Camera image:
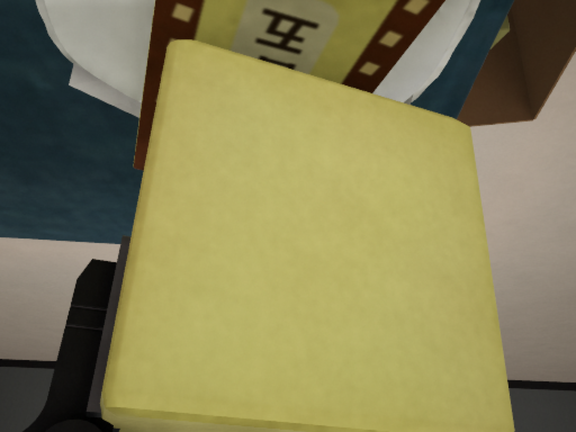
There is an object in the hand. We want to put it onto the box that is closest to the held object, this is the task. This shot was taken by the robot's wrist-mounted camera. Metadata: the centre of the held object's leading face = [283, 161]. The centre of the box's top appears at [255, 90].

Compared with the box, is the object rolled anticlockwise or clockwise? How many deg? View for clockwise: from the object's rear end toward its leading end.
1 deg anticlockwise

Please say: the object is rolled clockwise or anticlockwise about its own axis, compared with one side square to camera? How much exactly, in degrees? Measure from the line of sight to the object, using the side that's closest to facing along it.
16 deg clockwise

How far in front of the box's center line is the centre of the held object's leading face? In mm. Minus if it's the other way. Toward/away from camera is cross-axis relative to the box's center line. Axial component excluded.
-5.1

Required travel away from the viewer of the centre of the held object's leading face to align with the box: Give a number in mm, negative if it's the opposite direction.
-5.1

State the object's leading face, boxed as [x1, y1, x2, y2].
[144, 31, 471, 233]

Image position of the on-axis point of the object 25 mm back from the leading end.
[277, 243]

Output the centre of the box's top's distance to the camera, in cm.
15.0 cm

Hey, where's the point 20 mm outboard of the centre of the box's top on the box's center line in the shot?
[249, 149]

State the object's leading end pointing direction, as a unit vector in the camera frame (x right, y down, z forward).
[0.05, -0.89, 0.45]

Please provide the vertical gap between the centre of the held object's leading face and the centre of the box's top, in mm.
19.3

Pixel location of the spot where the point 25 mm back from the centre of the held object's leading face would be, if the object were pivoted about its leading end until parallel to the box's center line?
[277, 244]
